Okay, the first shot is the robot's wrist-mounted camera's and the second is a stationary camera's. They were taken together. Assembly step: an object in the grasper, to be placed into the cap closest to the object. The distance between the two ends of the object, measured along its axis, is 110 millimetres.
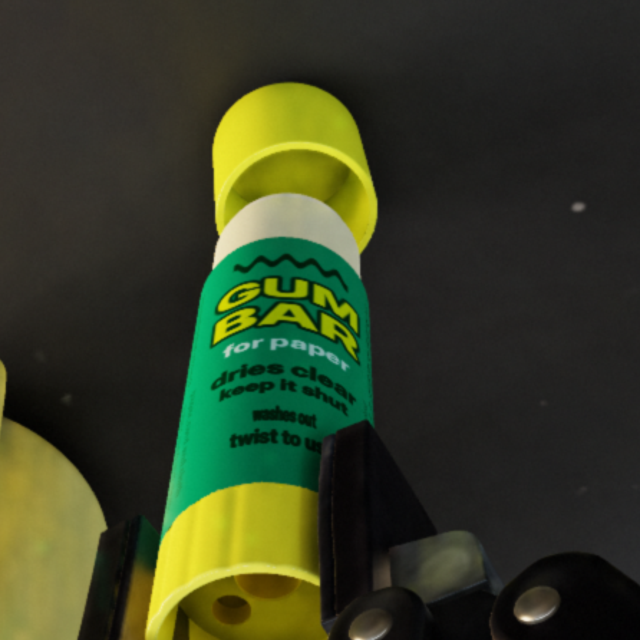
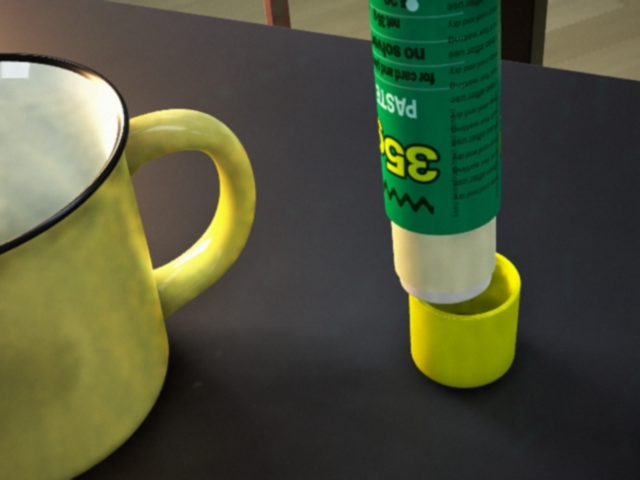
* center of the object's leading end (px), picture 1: (287, 250)
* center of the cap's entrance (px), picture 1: (296, 215)
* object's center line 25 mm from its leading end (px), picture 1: (283, 316)
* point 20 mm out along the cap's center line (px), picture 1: (305, 269)
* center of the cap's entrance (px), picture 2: (464, 280)
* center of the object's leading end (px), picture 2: (445, 277)
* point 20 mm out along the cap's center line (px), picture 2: (465, 224)
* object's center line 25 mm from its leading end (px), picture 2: (442, 199)
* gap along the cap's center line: 3.7 mm
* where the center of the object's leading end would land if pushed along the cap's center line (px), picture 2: (445, 287)
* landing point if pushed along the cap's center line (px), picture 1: (286, 241)
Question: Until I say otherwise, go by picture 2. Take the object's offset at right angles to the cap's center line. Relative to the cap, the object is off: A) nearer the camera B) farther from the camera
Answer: A
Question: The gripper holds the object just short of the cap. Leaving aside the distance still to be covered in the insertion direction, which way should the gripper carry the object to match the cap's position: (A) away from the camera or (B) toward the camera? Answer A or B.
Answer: A
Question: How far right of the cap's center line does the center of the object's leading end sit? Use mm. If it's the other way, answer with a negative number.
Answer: -5.1
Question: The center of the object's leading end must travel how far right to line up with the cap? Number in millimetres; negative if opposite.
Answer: 5.1
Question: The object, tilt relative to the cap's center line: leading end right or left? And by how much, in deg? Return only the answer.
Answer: 2 degrees right
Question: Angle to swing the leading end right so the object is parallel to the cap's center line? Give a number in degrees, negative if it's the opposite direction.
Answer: -2
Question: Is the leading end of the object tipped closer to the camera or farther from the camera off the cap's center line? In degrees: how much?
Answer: 6 degrees closer
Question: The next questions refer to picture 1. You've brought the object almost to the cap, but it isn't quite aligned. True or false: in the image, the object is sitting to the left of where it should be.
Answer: True
